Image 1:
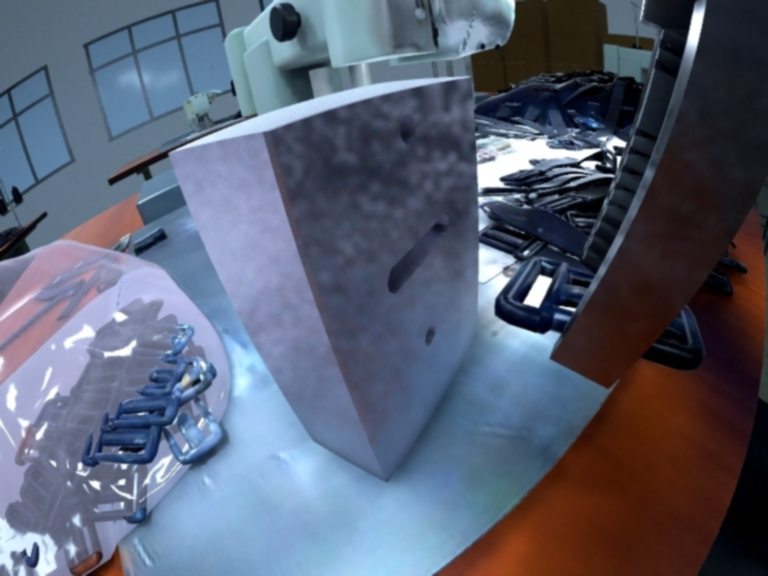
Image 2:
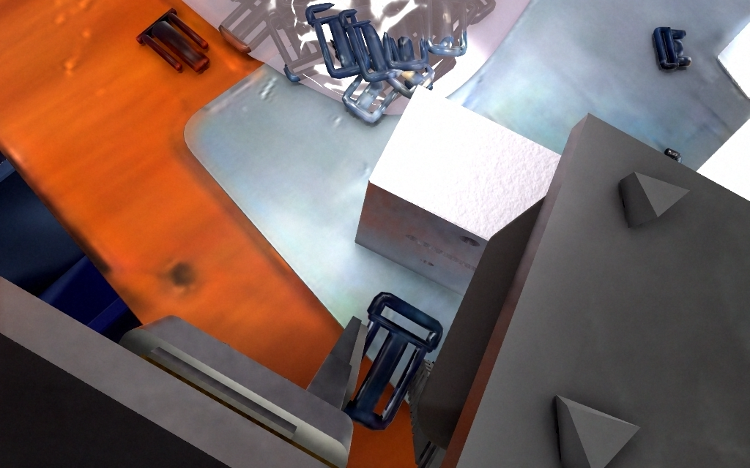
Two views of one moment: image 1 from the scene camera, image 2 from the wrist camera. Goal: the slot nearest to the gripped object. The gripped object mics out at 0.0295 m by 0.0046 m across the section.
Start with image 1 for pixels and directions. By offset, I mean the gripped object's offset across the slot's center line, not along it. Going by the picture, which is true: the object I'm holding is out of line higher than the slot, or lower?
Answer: lower
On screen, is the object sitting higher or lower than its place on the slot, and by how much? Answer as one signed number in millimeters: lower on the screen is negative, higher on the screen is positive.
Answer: -2.9 mm
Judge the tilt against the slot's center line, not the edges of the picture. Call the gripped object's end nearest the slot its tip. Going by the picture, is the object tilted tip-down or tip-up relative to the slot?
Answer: tip-up
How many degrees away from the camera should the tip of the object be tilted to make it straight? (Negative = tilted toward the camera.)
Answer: -2.1°
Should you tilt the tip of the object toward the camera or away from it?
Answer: toward
